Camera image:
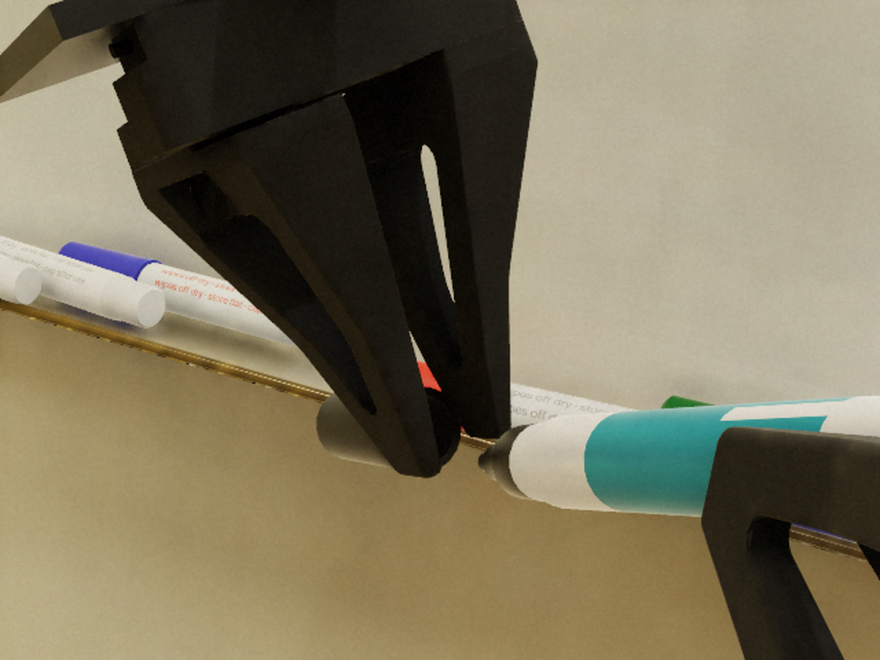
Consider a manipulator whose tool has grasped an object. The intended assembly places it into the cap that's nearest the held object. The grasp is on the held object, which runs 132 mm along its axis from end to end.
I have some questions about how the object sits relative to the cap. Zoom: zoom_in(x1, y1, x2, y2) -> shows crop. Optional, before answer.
zoom_in(340, 290, 610, 560)
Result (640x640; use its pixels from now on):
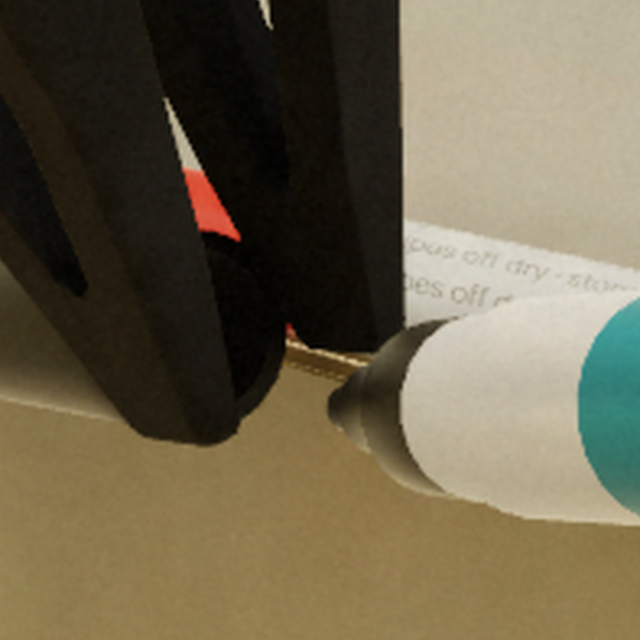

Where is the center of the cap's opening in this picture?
(196, 332)

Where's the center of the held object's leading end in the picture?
(338, 408)

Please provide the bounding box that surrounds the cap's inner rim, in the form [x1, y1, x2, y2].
[121, 249, 270, 415]

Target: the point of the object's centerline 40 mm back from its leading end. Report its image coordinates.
(566, 407)

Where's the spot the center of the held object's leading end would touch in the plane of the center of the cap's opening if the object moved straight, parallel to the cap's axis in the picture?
(218, 394)

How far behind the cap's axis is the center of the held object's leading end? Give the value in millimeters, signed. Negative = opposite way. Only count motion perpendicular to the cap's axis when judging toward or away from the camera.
2.6

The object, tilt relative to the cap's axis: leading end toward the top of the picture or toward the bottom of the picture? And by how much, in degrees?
down, 3°

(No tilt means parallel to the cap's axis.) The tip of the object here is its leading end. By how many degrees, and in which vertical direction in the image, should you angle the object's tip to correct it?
3° up

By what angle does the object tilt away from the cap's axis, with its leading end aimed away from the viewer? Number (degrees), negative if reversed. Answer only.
5
